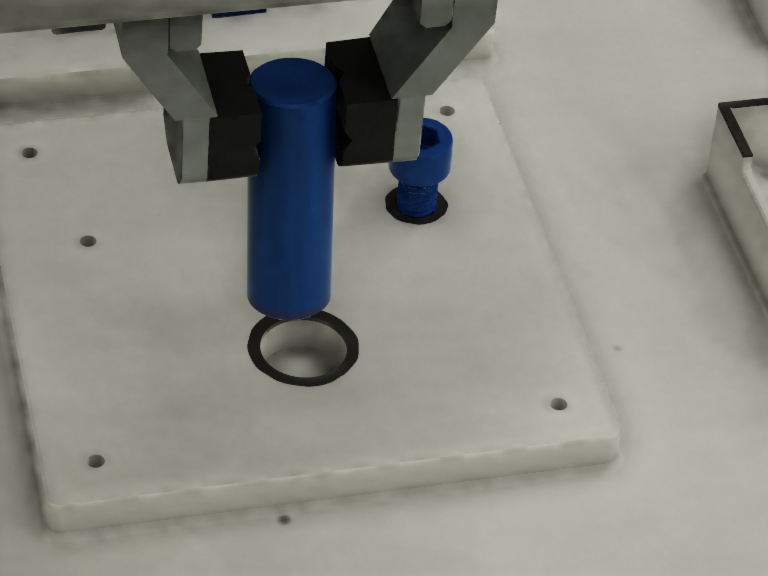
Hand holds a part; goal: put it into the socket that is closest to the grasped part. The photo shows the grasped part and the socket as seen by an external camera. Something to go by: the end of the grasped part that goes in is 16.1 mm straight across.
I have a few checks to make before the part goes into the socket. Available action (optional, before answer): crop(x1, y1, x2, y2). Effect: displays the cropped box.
crop(130, 40, 590, 500)
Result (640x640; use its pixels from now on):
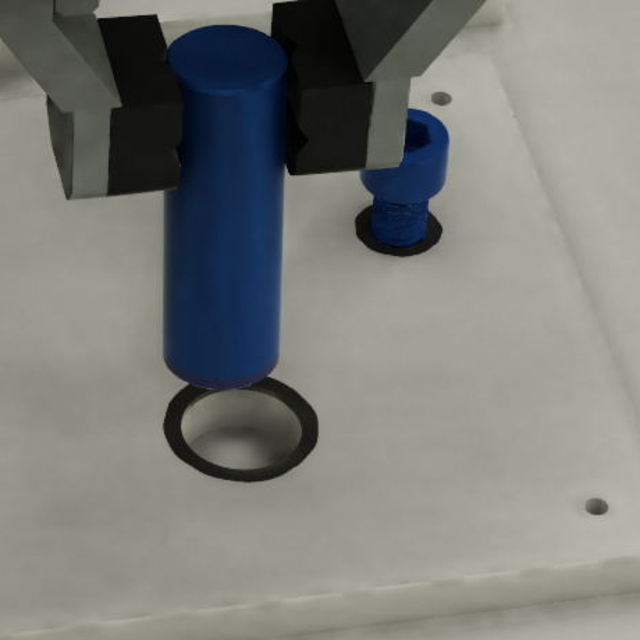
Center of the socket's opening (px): (241, 426)
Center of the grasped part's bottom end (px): (221, 355)
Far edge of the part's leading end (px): (223, 319)
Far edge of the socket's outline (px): (243, 384)
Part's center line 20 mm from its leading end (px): (222, 238)
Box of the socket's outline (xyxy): [181, 384, 302, 469]
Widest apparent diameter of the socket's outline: 121 px
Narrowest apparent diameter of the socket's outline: 84 px
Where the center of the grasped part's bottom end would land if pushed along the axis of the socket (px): (216, 448)

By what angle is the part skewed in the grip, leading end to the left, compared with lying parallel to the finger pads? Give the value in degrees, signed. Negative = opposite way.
-1

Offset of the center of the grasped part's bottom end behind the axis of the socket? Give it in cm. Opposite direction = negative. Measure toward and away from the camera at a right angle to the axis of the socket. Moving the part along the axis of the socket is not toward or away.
-0.47

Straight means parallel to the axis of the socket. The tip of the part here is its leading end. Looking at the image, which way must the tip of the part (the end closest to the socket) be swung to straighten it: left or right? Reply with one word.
left

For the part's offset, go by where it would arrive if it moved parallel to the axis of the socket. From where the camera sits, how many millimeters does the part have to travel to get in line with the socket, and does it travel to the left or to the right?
3.4 mm, to the right

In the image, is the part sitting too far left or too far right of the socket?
Left

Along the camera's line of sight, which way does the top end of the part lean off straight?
Away from the camera
